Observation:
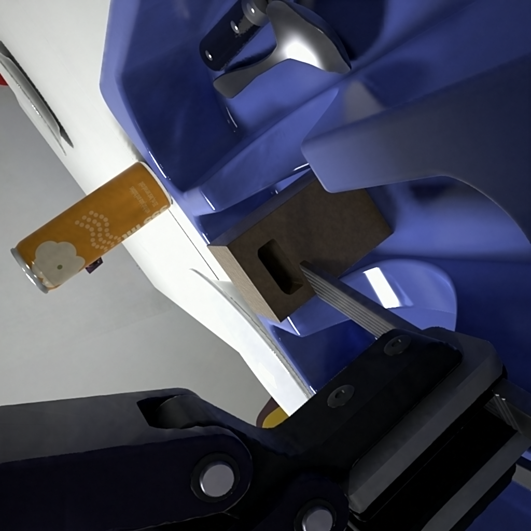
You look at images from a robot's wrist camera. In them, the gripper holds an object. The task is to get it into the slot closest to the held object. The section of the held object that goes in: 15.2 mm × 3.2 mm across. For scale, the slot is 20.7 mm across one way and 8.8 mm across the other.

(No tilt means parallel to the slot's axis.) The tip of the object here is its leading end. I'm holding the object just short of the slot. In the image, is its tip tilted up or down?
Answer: Up
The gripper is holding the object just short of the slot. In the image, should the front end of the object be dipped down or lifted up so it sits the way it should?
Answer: down
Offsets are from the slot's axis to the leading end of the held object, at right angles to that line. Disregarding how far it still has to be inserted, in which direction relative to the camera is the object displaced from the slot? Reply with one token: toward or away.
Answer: away
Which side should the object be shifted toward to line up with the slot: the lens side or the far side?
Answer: the lens side
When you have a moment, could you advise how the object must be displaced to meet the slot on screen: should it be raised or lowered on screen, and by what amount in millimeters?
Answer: Raised, 2.3 mm
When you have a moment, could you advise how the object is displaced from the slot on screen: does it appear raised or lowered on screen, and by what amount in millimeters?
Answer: Lowered, 2.3 mm
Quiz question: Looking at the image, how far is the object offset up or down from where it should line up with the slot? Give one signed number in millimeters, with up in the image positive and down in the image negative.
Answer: -2.3 mm
